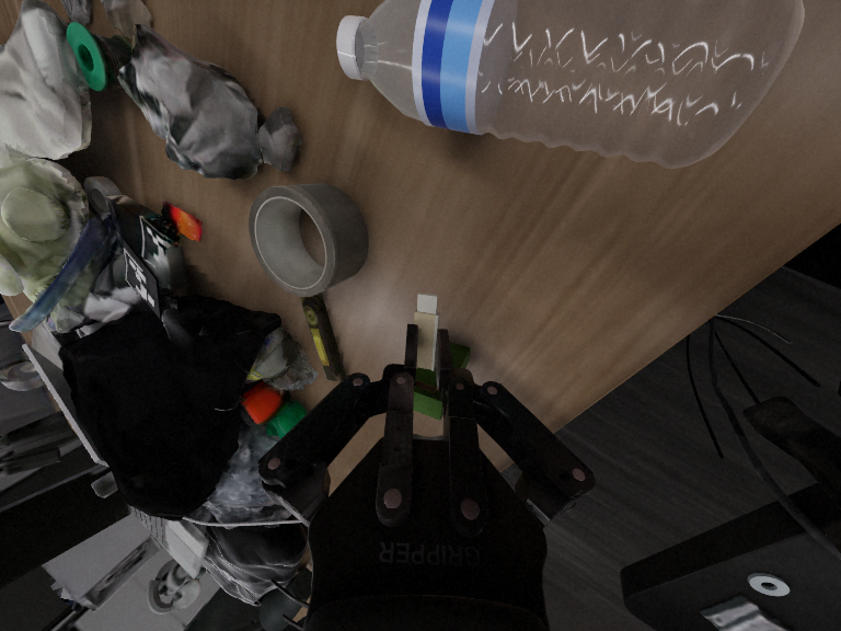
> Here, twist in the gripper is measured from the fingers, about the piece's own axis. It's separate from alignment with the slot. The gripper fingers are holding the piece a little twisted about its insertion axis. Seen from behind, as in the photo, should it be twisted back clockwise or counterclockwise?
Counterclockwise

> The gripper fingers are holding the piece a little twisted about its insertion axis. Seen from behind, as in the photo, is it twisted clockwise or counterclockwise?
Clockwise

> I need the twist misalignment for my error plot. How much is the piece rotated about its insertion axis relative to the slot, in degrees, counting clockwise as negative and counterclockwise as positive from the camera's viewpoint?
10°

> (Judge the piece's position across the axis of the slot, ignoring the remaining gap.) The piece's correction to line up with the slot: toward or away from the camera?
Away

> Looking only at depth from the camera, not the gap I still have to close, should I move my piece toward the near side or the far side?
Toward the far side.

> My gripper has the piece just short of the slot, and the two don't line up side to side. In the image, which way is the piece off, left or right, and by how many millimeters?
Left, 2 mm

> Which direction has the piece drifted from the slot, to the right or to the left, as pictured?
It has drifted to the left.
